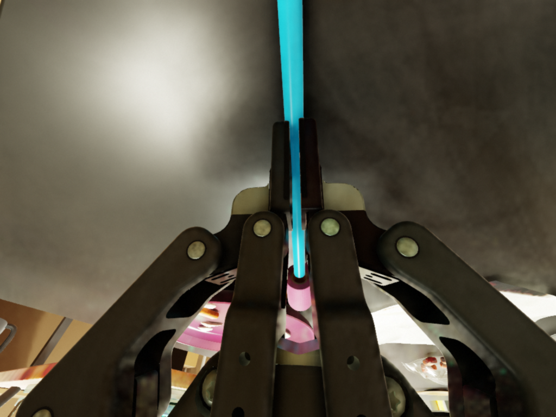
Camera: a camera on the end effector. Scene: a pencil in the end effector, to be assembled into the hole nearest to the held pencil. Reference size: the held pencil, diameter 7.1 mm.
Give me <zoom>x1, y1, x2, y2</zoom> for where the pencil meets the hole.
<zoom>250, 210, 350, 310</zoom>
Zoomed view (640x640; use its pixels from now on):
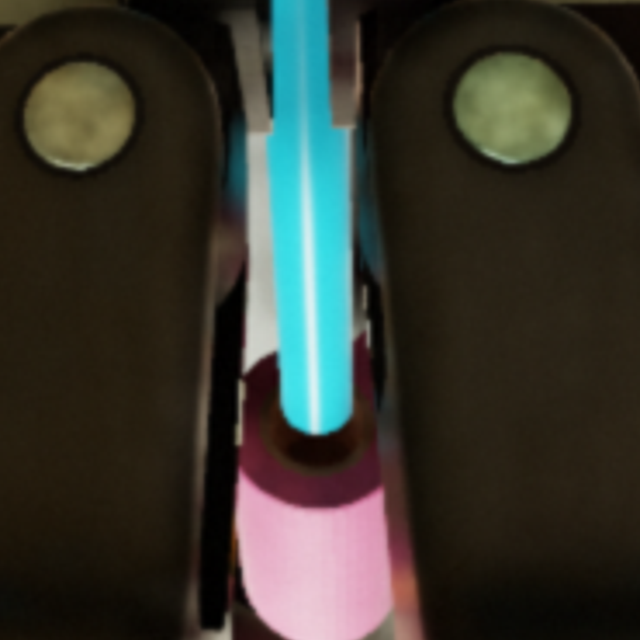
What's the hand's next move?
Tilt the pencil's rear end 7° nearer to the camera, pivoting on its leading end. Then slide it straight in.
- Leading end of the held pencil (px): (317, 405)
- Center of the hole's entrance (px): (316, 422)
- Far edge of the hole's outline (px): (314, 378)
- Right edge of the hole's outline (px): (364, 421)
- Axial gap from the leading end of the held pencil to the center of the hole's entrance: 3.7 mm
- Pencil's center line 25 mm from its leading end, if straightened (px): (312, 265)
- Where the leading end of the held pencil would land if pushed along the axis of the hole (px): (317, 423)
